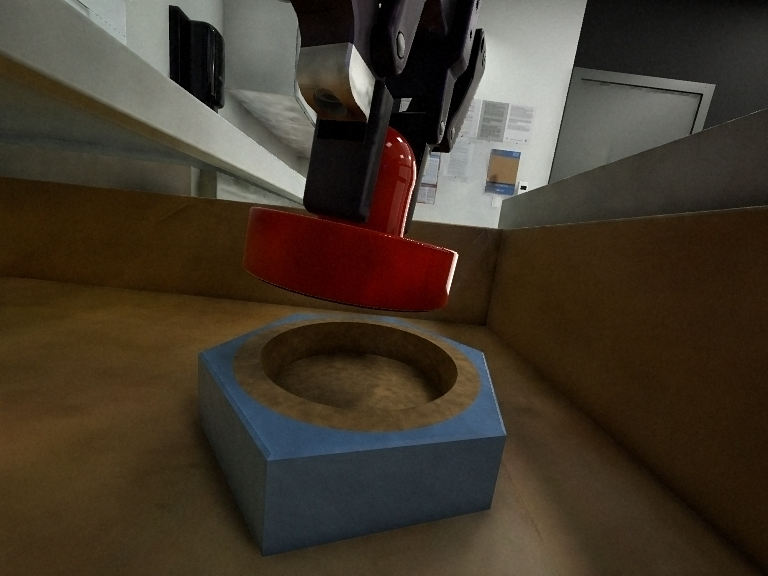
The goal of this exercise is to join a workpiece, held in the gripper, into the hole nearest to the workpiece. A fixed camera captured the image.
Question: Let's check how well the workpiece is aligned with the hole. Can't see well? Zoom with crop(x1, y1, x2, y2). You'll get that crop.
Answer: crop(130, 146, 560, 576)
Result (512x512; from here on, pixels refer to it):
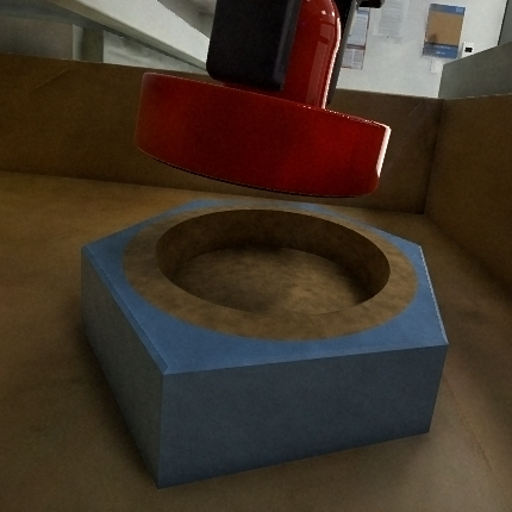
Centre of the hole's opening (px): (276, 244)
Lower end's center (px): (261, 162)
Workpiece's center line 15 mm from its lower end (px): (270, 117)
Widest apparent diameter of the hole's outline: 236 px
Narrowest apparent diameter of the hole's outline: 104 px
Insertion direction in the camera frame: [-0.12, 0.98, 0.17]
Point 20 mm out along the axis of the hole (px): (282, 188)
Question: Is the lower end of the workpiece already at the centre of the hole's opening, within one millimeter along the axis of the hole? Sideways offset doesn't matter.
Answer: No
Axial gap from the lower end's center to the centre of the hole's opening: 27.5 mm
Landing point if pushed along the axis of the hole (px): (254, 242)
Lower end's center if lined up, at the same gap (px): (285, 165)
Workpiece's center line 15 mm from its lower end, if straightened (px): (266, 116)
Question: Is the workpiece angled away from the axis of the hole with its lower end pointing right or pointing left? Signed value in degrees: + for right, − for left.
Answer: -5
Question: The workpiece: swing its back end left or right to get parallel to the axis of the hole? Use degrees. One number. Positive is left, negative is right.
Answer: 5
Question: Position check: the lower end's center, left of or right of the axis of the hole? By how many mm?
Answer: 7.7 mm left
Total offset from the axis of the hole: 7.7 mm
